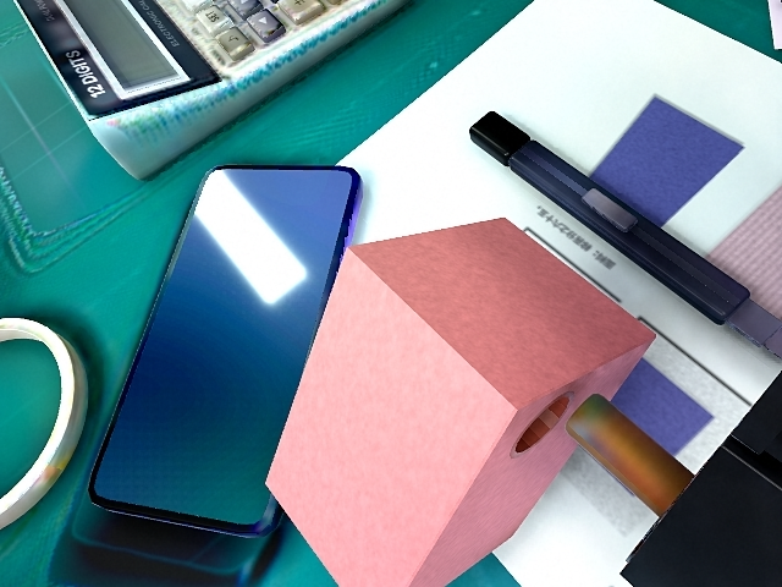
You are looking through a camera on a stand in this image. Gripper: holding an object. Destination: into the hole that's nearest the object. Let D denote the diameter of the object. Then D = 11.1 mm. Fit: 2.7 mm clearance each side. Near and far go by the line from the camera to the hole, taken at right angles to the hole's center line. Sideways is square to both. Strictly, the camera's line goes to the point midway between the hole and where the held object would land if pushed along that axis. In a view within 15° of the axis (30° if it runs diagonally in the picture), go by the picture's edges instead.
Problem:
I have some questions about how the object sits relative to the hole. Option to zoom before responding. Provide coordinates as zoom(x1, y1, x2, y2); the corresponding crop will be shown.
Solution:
zoom(460, 270, 700, 510)
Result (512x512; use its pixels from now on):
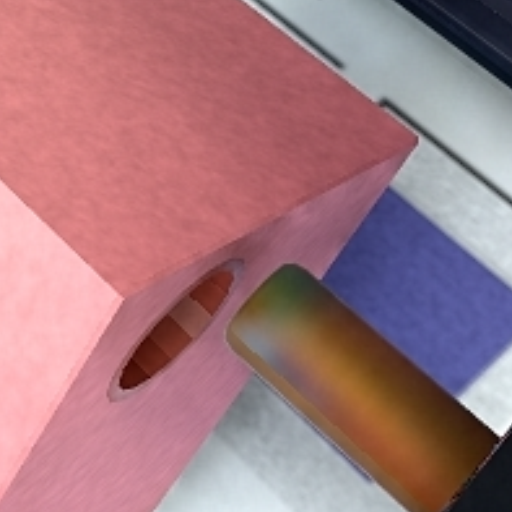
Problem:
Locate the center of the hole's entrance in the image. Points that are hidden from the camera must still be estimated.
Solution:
(176, 330)
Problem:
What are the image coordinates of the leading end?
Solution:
(253, 295)
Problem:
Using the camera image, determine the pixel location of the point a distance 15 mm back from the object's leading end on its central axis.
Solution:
(373, 403)
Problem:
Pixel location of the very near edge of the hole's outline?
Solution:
(161, 318)
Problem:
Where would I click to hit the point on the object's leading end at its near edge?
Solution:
(251, 292)
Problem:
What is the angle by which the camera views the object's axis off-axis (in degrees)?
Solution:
86
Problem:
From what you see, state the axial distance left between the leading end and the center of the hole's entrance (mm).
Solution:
3.1
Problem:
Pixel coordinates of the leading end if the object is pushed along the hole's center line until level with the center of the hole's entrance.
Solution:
(230, 275)
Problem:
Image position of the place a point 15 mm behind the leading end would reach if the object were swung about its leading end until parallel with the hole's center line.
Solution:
(371, 403)
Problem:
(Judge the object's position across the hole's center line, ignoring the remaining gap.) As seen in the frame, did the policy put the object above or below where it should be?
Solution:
Above
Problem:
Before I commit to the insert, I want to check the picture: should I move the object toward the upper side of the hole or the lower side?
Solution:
Move it toward the lower side in the picture.
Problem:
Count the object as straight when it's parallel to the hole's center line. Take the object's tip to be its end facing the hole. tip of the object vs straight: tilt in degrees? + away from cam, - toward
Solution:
-8°
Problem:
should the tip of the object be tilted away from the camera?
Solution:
yes
